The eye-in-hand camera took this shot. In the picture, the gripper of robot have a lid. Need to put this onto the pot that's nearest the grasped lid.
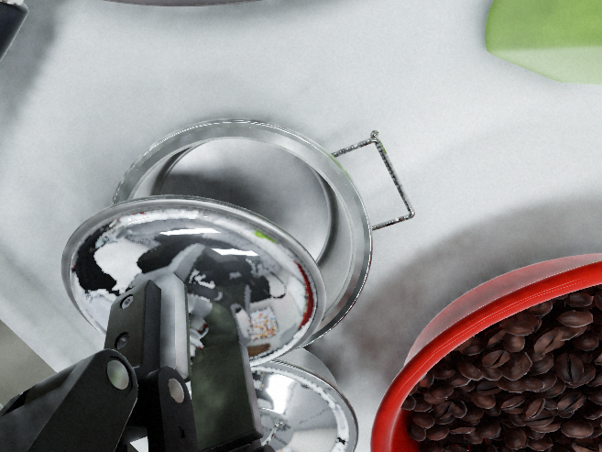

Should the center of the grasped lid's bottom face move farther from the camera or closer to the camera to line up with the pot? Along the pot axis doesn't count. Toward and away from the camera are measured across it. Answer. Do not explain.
closer
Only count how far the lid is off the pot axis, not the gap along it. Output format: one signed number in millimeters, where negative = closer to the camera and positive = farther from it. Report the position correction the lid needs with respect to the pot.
-12
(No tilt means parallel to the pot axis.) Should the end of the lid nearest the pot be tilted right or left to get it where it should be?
right
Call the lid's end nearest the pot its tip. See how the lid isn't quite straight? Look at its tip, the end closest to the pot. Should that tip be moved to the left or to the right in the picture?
Right
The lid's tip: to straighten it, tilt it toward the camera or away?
Away, by 17°.
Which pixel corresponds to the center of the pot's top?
[230, 259]
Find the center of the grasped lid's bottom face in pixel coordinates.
[189, 299]
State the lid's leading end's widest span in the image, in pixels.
266
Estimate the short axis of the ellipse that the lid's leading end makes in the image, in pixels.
167
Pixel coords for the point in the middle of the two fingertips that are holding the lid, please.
[189, 320]
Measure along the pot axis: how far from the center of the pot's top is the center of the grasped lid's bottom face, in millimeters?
17 mm
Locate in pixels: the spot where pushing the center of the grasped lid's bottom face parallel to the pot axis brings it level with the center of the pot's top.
[198, 276]
